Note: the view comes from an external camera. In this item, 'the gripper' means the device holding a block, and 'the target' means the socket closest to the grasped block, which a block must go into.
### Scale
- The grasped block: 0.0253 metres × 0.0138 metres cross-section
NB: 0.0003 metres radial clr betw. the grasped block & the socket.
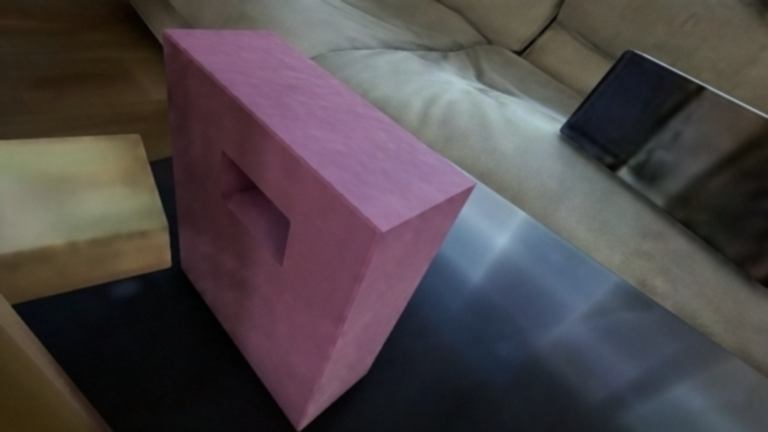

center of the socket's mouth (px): (251, 207)
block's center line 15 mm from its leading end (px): (59, 212)
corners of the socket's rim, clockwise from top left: (221, 148), (290, 221), (282, 268), (220, 197)
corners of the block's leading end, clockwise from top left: (139, 132), (169, 225), (172, 268), (145, 179)
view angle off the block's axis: 85°
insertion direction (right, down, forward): [0.67, -0.32, 0.67]

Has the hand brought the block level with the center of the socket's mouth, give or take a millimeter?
no
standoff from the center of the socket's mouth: 15 mm
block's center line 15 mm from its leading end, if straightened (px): (63, 224)
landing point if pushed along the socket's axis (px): (226, 180)
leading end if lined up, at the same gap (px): (180, 231)

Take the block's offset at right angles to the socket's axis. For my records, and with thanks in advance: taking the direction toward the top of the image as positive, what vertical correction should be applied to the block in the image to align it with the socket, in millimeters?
-7 mm

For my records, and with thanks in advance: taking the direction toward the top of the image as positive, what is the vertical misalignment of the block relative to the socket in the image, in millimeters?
+7 mm

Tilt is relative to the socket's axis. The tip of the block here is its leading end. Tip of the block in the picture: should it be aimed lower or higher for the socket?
higher

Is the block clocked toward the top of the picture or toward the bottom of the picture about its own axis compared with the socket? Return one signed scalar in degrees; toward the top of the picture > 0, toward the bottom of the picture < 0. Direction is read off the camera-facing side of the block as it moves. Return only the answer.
-6

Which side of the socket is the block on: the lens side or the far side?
the far side

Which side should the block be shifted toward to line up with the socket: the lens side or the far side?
the lens side

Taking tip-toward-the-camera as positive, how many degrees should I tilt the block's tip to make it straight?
-9 degrees

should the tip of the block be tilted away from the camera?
yes
